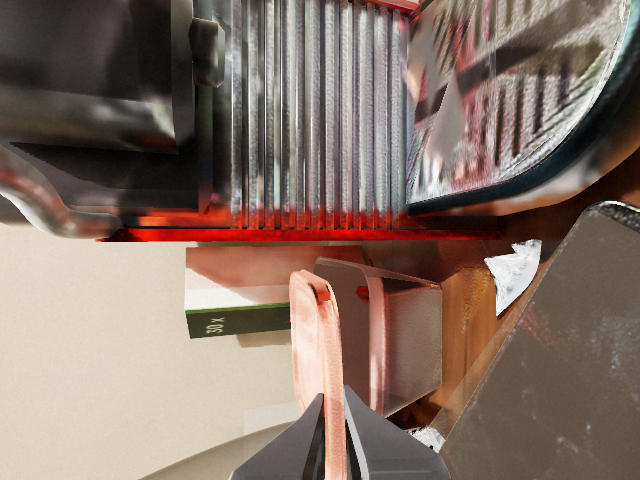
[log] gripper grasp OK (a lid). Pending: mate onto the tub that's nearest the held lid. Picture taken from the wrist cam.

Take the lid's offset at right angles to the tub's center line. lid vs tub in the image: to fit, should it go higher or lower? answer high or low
high
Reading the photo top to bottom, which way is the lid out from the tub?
Toward the bottom
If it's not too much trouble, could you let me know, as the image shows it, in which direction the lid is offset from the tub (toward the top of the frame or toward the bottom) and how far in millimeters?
Toward the bottom of the frame, 16 mm
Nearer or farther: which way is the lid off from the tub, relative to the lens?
Nearer
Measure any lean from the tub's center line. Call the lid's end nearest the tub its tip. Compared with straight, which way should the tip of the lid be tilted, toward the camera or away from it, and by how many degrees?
Away from the camera, 7°
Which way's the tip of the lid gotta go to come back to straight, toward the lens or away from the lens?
Away
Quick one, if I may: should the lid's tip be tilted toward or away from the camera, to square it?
Away
